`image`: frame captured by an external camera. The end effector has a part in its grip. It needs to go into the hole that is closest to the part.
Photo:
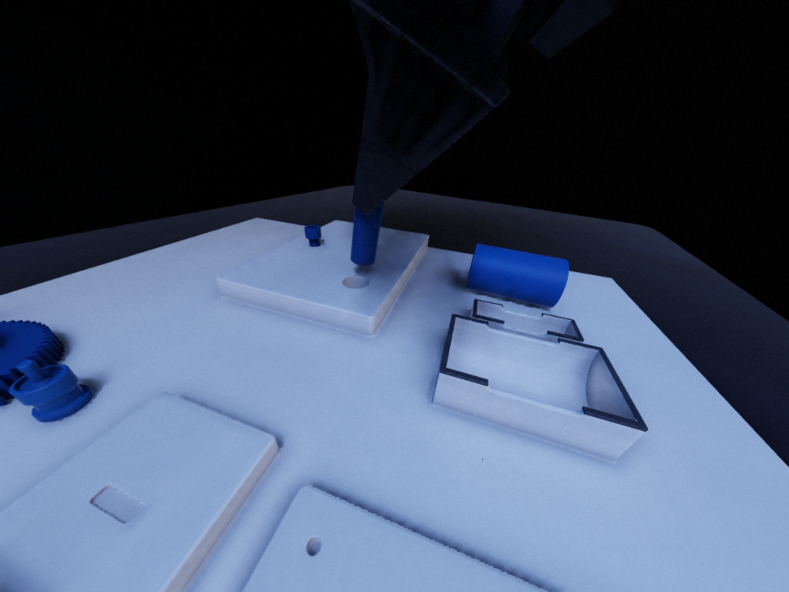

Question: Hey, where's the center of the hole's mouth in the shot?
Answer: (355, 281)
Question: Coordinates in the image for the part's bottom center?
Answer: (362, 260)
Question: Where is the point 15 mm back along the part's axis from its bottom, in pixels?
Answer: (365, 238)
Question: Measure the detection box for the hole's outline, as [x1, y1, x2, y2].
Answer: [342, 275, 369, 288]
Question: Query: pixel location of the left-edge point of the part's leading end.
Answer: (350, 258)
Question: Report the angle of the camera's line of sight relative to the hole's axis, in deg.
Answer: 61
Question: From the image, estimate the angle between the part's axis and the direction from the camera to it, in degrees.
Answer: 62
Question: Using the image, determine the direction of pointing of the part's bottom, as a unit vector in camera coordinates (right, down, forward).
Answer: [-0.18, 0.80, 0.57]
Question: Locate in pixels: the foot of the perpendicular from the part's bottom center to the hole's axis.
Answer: (355, 266)
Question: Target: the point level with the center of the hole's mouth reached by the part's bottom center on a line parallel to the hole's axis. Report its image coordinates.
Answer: (362, 274)
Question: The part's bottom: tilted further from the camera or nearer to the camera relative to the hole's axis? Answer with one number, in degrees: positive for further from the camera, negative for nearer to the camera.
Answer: 4
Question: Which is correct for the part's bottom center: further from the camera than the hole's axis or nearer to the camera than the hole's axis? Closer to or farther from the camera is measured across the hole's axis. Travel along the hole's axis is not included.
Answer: further
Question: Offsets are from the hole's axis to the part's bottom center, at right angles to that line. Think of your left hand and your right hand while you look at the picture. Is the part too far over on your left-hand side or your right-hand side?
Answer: It's too far over on the right-hand side.
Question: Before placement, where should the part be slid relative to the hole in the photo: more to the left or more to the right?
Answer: It should be slid more to the left.
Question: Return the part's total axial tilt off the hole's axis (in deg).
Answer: 8
